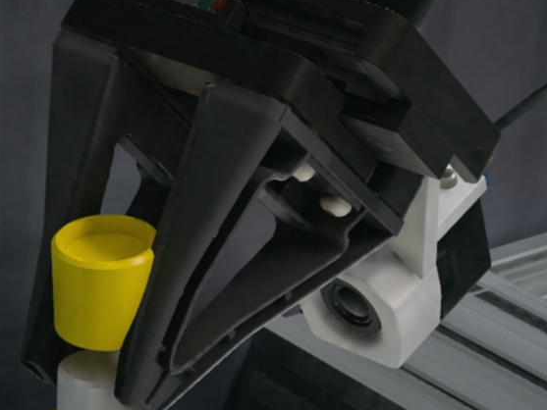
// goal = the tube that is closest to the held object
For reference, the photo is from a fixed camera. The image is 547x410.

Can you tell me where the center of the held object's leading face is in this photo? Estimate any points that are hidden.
(109, 322)

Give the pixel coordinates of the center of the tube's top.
(99, 365)

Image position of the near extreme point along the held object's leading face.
(108, 350)

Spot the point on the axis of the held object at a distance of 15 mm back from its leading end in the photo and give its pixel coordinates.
(107, 266)

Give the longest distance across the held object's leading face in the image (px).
109

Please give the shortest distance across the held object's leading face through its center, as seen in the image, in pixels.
55

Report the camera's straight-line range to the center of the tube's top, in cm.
60.6 cm

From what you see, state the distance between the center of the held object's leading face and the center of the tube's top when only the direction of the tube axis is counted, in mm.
10.2

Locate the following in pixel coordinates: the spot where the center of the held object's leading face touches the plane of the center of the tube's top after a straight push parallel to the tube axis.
(108, 361)

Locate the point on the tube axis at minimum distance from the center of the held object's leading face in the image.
(100, 326)

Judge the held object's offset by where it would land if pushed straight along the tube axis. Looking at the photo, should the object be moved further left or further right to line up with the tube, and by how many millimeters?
Further left, 1.9 mm

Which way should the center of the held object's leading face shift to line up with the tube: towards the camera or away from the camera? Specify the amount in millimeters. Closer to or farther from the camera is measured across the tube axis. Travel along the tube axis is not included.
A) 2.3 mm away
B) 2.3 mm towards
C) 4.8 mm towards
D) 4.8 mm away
B

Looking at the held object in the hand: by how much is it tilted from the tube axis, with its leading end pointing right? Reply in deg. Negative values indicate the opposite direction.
3

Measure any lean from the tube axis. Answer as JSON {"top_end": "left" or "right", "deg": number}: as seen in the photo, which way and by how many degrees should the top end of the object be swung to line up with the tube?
{"top_end": "right", "deg": 3}

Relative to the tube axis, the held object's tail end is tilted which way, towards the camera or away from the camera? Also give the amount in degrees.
5 degrees towards
